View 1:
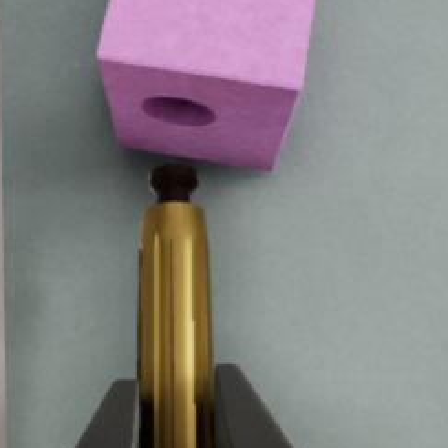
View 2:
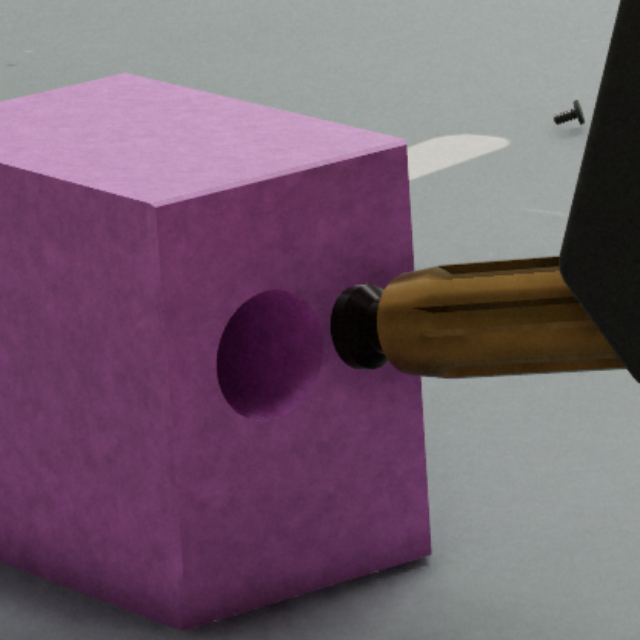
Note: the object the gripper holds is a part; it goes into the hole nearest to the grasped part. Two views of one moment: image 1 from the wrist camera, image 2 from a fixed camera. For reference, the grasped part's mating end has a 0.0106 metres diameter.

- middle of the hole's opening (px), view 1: [178, 111]
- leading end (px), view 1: [173, 174]
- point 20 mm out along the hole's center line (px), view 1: [156, 227]
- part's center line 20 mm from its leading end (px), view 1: [174, 297]
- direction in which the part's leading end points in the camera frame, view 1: [0.00, -0.85, 0.52]
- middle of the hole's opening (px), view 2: [270, 355]
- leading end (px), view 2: [357, 327]
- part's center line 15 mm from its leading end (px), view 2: [476, 319]
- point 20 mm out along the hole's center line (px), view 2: [400, 394]
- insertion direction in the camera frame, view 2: [-0.58, -0.19, 0.79]
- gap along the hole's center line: 12.2 mm
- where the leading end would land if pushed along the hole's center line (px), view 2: [278, 305]
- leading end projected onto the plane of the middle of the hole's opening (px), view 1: [186, 103]

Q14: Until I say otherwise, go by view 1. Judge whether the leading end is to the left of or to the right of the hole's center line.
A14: right

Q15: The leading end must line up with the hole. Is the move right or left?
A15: left

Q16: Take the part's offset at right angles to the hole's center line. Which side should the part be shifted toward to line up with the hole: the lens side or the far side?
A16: the far side

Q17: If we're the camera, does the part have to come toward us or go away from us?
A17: away from us

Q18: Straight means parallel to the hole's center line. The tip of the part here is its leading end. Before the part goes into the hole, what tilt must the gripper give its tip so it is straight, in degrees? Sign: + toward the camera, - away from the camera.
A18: +12°

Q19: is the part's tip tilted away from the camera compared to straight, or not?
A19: yes

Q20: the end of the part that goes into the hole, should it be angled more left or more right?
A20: right
